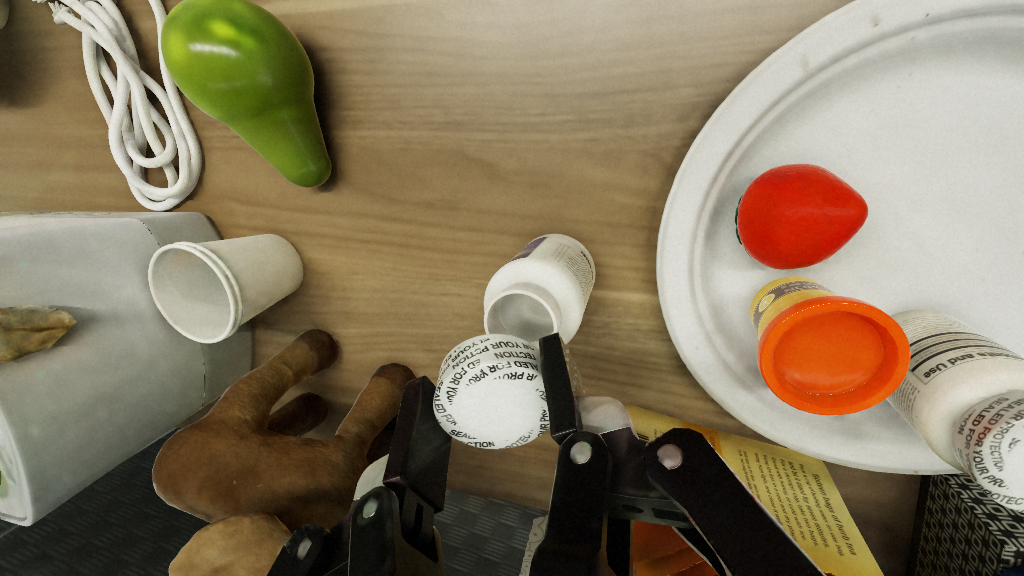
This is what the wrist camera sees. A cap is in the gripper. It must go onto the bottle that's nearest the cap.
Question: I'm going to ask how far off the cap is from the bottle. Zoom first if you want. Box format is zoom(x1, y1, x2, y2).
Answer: zoom(380, 250, 590, 460)
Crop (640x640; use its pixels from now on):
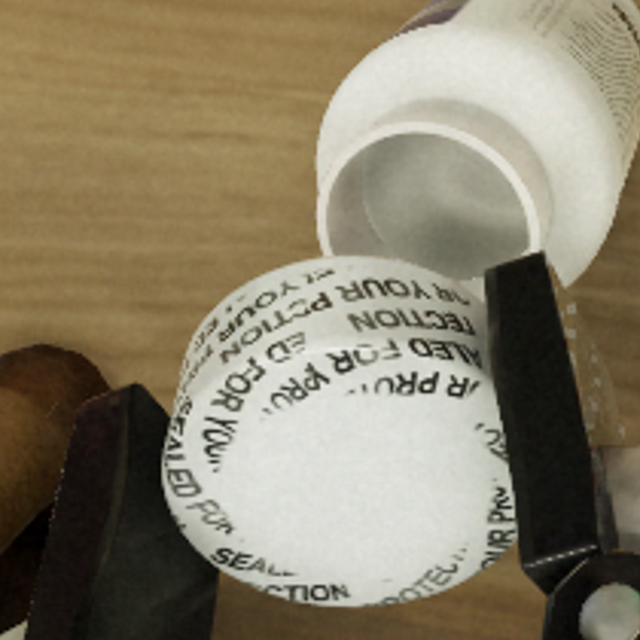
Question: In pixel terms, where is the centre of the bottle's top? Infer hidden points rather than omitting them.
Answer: (425,232)
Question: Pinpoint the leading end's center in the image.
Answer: (350,378)
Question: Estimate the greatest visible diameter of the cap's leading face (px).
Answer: 332 px
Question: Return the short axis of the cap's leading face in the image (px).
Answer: 244 px
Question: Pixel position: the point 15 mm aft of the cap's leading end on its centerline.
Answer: (349,479)
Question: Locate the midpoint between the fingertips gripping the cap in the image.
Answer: (344,365)
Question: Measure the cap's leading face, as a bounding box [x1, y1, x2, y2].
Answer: [184, 247, 515, 493]
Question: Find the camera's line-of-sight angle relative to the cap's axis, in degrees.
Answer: 44 deg
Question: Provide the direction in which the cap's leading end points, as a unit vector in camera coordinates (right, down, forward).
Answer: [-0.02, -0.54, 0.84]
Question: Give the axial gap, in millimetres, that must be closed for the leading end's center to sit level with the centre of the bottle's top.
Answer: 32.6 mm
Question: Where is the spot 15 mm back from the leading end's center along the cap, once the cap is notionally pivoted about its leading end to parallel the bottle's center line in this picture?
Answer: (305,449)
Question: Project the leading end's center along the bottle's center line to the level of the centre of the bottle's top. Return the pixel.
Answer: (425,261)
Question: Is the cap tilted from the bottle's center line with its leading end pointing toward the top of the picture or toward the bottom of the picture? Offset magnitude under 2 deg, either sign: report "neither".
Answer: up
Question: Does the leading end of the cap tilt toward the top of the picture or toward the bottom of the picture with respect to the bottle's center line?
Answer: up
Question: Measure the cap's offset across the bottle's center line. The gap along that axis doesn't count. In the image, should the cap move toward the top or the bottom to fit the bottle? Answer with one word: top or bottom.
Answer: top
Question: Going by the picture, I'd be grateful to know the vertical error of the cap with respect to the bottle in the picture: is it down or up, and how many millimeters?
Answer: Down, 4.4 mm
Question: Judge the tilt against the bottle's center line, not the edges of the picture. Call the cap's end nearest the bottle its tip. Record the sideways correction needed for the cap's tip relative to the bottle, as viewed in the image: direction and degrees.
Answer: Right, 17°
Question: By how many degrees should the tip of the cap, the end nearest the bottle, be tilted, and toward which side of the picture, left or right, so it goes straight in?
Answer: 17° to the right
